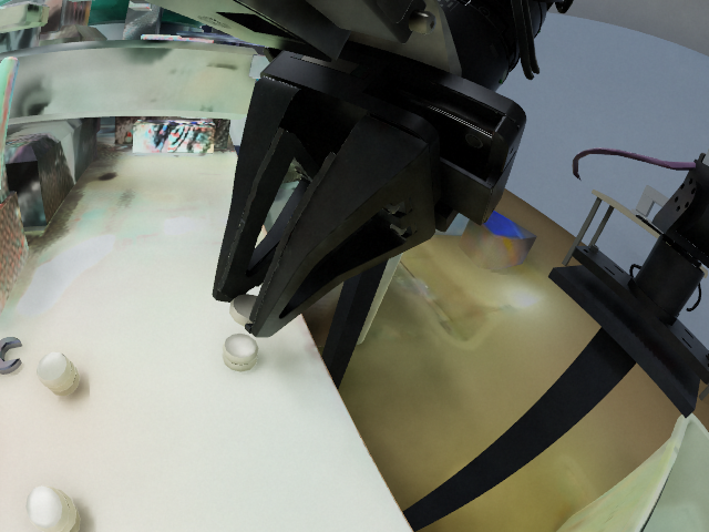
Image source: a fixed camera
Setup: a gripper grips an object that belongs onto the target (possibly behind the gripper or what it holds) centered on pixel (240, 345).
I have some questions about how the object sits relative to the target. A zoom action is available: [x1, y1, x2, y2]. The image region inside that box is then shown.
[190, 270, 310, 390]
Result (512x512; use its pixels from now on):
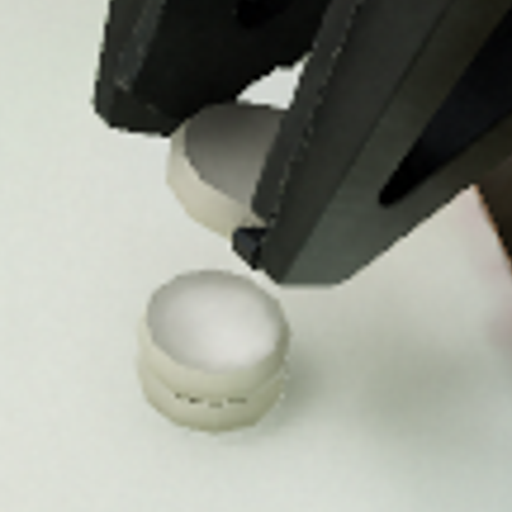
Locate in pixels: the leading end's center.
(250, 189)
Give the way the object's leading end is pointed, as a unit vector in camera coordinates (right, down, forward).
[-0.37, 0.81, 0.46]
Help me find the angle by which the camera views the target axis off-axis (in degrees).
41.2
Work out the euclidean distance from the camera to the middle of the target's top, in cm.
14.8 cm
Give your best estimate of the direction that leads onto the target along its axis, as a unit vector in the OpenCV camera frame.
[-0.26, 0.81, 0.52]
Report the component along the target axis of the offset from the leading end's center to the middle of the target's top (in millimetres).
21.4
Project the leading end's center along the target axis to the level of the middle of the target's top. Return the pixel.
(240, 342)
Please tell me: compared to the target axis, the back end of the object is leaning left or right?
right
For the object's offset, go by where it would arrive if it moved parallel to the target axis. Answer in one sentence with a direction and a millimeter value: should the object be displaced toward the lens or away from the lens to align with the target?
It should be displaced 2.8 mm away from the lens.
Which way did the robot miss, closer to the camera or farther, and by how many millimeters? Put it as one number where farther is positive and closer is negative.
-2.8 mm
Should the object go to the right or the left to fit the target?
It should go to the left.
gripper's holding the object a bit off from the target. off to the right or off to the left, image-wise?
to the right
